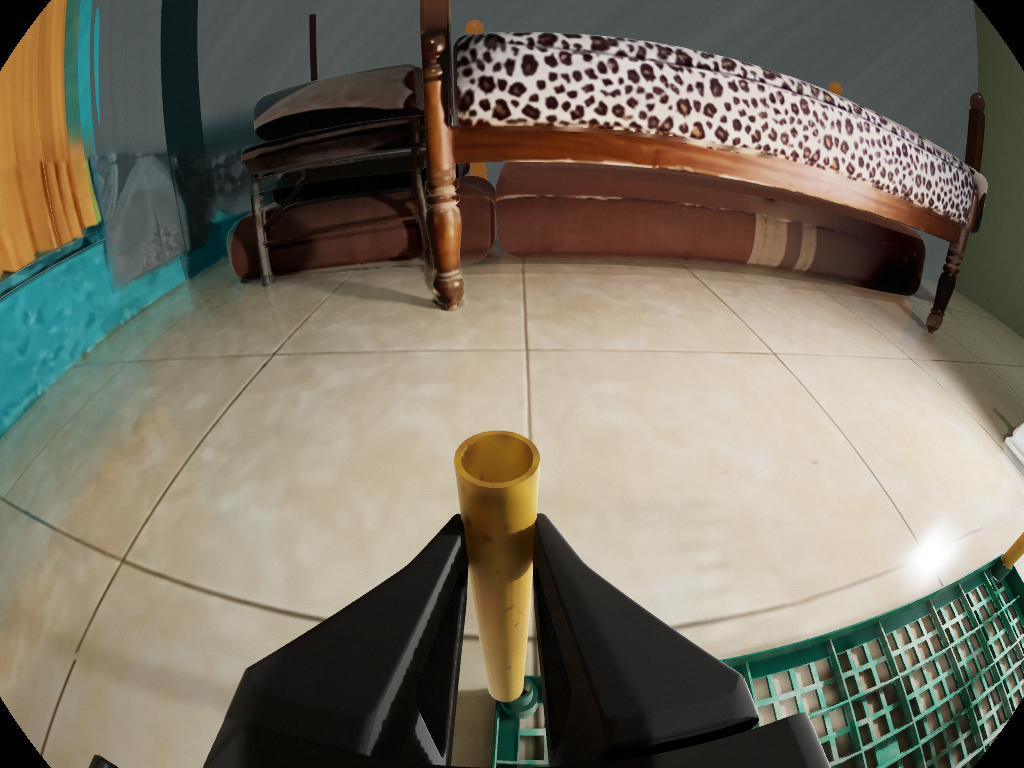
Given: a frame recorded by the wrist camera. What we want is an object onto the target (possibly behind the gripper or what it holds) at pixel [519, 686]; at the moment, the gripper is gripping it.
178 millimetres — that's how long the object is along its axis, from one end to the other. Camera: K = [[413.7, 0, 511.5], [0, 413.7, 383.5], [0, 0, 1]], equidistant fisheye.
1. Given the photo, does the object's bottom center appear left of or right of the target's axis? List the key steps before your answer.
Bottom at (505, 686), target at (519, 686)
Gap along the axis ≈ 2.5 mm
Pushed straight on, it lands at (505, 687)
Its miss has a component of 13.4 px left
Scale that way ≈ 1.79 px/mm
Offset = 13.4 / 1.79 = 7.5 mm
=> Left
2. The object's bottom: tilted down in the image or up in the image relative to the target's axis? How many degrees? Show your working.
Bottom at (505, 686)
50 mm back along its center line: (504, 658)
If it were straight, that would be at (502, 661)
The difference has a component of 3.0 px up in the image
At about 1.93 px/mm, that's 3.0 / 1.93 = 1.6 mm
Its top leans asin(1.6 / 50) = 2° that way, so its bottom points down in the image
=> Down, 2°
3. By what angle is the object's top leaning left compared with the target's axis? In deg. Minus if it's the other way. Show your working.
Bottom at (505, 686)
50 mm back along its center line: (504, 658)
If it were straight, that would be at (502, 661)
The difference has a component of 1.5 px right
At about 2.19 px/mm, that's 1.5 / 2.19 = 0.7 mm
Its top leans asin(0.7 / 50) = 1° that way, so its bottom points left
=> -1
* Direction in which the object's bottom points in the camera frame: [0.00, 0.85, 0.53]
